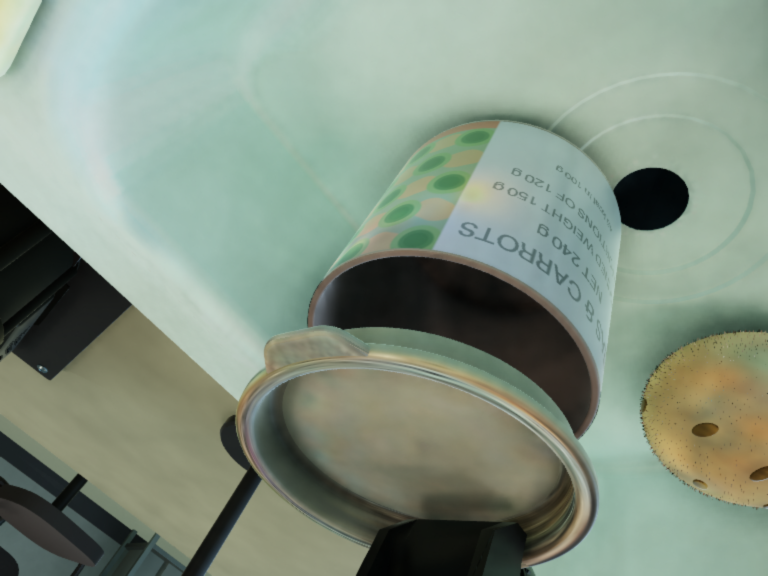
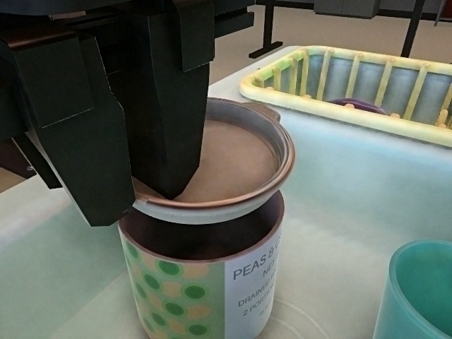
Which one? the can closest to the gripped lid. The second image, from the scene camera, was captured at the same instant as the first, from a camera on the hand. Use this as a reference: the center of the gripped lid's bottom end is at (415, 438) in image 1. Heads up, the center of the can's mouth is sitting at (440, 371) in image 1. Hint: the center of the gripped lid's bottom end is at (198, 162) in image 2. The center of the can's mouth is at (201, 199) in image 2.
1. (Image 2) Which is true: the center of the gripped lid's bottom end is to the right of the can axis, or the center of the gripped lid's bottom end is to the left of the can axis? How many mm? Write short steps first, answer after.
Leading end at (198, 162), can at (201, 199)
Gap along the axis ≈ 16.8 mm
Pushed straight in, it lands at (200, 200)
Its miss has a component of 1.2 px left
Scale that way ≈ 2.63 px/mm
Offset = 1.2 / 2.63 = 0.5 mm
=> left, 0.5 mm
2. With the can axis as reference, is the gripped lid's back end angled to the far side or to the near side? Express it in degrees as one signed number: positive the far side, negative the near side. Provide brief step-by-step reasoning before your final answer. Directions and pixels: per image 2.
Leading end at (198, 162)
10 mm back along its center line: (198, 139)
If it were straight, that would be at (197, 137)
The difference has a component of 1.4 px to the near side
At about 1.41 px/mm, that's 1.4 / 1.41 = 1.0 mm
Its back end leans asin(1.0 / 10) = 6° that way, so its leading end points to the far side
=> -6
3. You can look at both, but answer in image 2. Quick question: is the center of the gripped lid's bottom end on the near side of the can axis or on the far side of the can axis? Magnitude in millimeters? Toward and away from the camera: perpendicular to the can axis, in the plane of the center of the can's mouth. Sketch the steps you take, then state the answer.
Image 2: leading end at (198, 162), can at (201, 199)
Image 1: leading end at (415, 438), can at (440, 371)
Let g be the gap along the axis, d the offset away from image 2's camera, and s the offset to the right in image 2
s ≈ -0.4 mm
In image 2 it looks 13.0 mm out along the axis: 0.78 g + 0.62 d = 13.0
In image 1 it looks 0.3 mm across the axis (right is positive): -1.0 d = 0.3
Solving: g = 16.9 mm, d = -0.3 mm
=> near side, 0.3 mm
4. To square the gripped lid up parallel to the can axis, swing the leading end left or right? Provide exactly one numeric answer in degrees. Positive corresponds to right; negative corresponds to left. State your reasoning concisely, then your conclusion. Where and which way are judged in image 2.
Leading end at (198, 162)
10 mm back along its center line: (198, 139)
If it were straight, that would be at (197, 137)
The difference has a component of 0.9 px right
At about 2.99 px/mm, that's 0.9 / 2.99 = 0.3 mm
Its back end leans asin(0.3 / 10) = 2° that way, so its leading end points left
=> 2
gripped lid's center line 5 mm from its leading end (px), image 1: (409, 461)
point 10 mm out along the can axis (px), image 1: (425, 408)
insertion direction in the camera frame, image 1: [0.37, -0.62, 0.69]
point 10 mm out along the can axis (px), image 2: (200, 177)
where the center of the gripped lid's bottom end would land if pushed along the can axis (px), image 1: (441, 373)
